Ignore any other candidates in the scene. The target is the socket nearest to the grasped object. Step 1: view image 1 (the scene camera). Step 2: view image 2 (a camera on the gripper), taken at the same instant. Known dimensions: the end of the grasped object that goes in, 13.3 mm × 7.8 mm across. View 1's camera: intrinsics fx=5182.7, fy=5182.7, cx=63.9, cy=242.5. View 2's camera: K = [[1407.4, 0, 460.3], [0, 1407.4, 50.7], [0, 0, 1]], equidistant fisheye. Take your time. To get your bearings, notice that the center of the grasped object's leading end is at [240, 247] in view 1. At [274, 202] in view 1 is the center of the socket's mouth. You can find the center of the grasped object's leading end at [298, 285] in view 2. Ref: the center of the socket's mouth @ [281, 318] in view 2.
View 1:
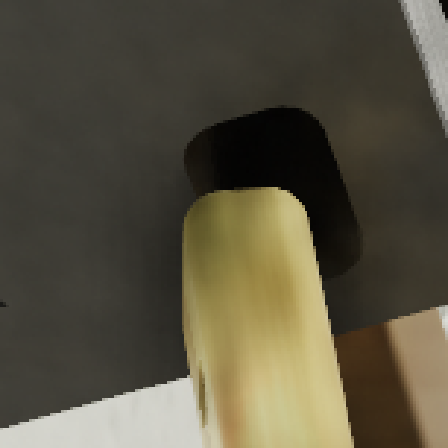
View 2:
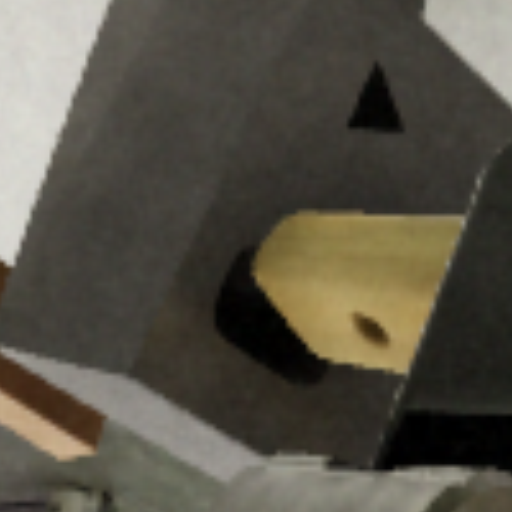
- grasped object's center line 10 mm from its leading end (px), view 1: [260, 357]
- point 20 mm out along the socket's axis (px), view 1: [305, 413]
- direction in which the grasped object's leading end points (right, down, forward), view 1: [-0.10, -0.67, 0.74]
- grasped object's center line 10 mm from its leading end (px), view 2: [373, 292]
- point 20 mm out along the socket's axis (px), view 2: [447, 339]
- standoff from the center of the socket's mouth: 1.9 mm
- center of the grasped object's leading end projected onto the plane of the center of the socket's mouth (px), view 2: [284, 283]
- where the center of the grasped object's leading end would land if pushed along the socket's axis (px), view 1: [237, 228]
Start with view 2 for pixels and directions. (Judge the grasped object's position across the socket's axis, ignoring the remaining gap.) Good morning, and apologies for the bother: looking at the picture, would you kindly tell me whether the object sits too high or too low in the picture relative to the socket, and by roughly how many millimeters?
Too high, by 3.1 mm
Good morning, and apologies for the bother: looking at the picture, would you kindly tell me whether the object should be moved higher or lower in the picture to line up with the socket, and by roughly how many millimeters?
Lower, by 3.1 mm
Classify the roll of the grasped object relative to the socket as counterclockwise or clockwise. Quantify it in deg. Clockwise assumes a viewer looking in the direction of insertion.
17 deg clockwise
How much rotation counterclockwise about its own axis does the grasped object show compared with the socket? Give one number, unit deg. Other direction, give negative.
-17
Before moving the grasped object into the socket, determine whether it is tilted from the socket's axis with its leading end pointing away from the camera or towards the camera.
away
